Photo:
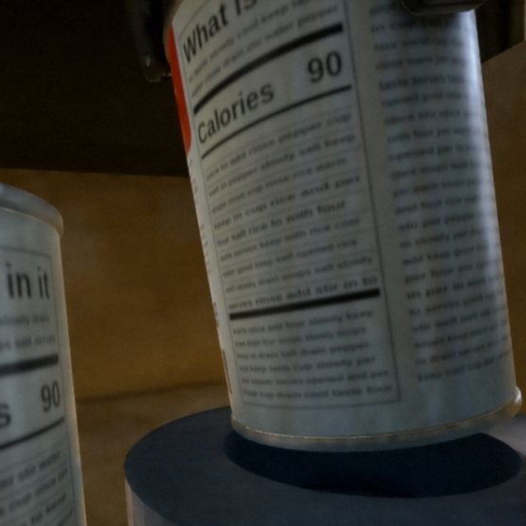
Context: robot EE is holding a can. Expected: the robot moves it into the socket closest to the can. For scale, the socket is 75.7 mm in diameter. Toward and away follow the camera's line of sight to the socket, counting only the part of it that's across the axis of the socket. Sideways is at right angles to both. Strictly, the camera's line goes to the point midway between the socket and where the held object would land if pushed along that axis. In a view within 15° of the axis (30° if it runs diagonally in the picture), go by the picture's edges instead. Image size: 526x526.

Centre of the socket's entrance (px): (353,442)
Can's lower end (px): (358,406)
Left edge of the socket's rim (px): (226,435)
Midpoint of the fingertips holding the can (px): (324,140)
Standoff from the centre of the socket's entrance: 9.6 mm
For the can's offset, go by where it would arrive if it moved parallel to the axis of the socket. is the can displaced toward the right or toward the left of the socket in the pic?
toward the right
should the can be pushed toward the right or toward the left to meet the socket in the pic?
toward the left
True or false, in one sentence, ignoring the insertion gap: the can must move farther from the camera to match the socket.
False, it must not move farther from the camera.
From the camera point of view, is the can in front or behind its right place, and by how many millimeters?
Behind, 4.3 mm
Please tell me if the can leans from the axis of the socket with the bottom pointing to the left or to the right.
Right
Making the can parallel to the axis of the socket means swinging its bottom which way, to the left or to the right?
Left
